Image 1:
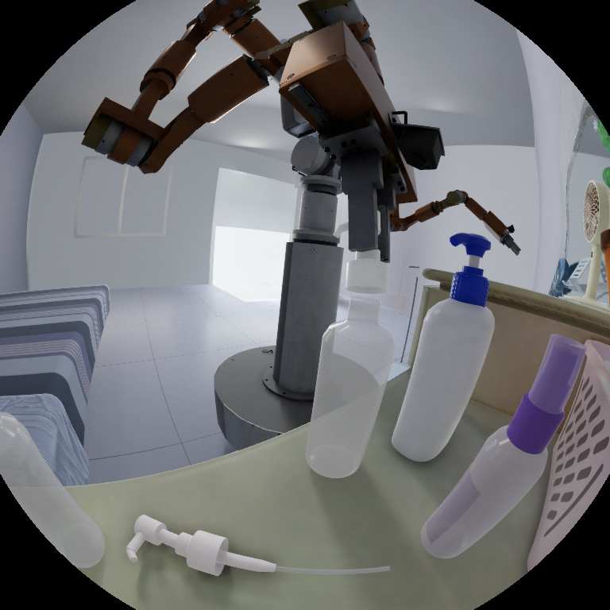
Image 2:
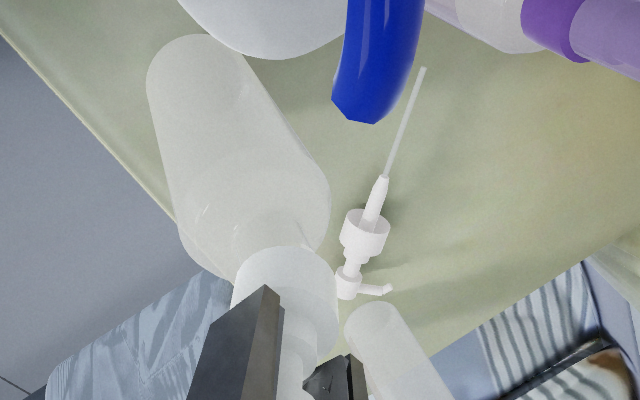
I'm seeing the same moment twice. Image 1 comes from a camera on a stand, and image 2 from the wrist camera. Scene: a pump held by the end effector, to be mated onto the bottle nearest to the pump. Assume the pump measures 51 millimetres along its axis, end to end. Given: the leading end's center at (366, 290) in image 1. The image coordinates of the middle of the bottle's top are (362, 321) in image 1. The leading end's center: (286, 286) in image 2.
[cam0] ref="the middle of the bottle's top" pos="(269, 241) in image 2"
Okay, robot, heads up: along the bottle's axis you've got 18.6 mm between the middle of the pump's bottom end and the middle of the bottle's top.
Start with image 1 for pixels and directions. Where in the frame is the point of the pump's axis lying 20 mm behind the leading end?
(366, 258)

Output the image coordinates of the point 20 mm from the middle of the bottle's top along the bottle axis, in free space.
(367, 288)

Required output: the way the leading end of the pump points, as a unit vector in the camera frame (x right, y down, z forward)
[-0.06, 0.99, -0.13]

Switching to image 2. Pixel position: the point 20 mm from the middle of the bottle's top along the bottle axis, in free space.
(290, 289)

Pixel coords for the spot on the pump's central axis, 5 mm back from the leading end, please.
(284, 299)

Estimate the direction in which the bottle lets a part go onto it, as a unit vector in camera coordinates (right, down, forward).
[-0.33, -0.52, 0.78]

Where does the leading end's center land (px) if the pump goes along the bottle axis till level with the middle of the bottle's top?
(266, 242)

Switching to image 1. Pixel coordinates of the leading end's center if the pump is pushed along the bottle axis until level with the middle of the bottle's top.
(362, 321)

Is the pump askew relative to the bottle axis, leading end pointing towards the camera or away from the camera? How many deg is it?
Towards, 19°

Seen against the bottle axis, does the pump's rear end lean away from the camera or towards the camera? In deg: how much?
Away, 19°

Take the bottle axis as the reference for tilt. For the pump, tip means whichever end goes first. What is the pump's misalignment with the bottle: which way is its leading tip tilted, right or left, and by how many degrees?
Right, 7 degrees

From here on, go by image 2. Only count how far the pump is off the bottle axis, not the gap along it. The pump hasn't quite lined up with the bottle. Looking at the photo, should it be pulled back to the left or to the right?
It should be pulled back to the right.

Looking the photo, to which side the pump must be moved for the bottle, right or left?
Right
